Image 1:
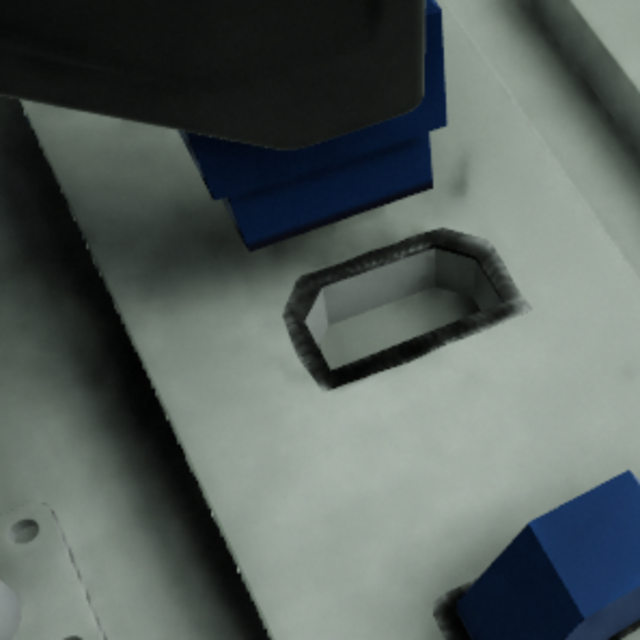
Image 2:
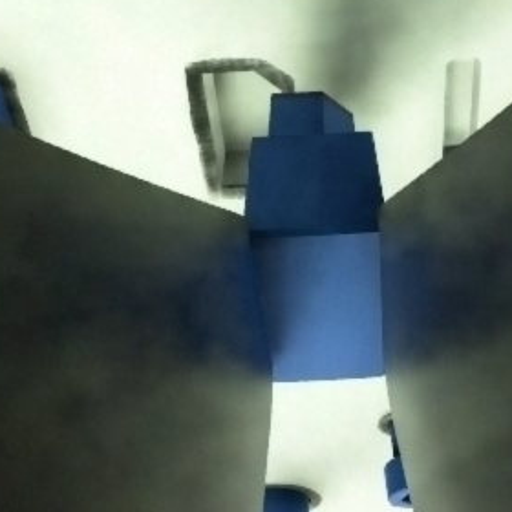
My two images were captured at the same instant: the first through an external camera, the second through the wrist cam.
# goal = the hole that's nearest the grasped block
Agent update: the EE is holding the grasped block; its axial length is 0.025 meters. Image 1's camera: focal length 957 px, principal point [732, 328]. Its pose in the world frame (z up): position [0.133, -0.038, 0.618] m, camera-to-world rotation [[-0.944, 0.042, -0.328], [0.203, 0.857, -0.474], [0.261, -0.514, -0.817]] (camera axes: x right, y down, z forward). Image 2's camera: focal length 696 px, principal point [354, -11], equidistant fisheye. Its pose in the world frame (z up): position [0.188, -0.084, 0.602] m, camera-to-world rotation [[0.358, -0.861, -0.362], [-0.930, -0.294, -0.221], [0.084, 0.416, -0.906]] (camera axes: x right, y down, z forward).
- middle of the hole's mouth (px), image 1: [400, 298]
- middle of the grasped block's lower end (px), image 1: [325, 184]
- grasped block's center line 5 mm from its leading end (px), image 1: [318, 152]
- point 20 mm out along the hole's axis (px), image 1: [395, 178]
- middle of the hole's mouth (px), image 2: [248, 132]
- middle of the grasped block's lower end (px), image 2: [316, 158]
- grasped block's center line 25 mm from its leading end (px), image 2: [321, 316]
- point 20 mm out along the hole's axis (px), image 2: [241, 238]
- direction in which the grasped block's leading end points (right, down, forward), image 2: [-0.07, -0.36, 0.93]
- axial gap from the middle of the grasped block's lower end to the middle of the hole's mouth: 10.6 mm
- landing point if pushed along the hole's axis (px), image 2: [312, 108]
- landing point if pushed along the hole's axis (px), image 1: [334, 246]
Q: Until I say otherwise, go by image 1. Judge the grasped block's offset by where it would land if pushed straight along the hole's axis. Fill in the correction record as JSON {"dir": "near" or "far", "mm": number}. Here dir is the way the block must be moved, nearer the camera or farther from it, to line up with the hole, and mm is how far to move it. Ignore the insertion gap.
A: {"dir": "near", "mm": 7.2}
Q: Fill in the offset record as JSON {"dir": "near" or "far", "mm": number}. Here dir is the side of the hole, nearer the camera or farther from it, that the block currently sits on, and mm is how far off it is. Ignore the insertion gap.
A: {"dir": "far", "mm": 7.2}
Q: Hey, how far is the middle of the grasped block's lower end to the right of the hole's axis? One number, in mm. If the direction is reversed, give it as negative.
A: -6.2
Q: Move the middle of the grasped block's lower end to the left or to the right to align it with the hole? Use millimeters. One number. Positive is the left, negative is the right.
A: -6.2
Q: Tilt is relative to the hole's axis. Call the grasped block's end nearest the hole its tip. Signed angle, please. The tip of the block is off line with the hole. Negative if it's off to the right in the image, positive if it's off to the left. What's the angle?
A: -3°
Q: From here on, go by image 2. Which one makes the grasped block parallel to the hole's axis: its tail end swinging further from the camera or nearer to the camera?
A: further
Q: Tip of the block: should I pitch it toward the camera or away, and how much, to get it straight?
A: Toward, 3°
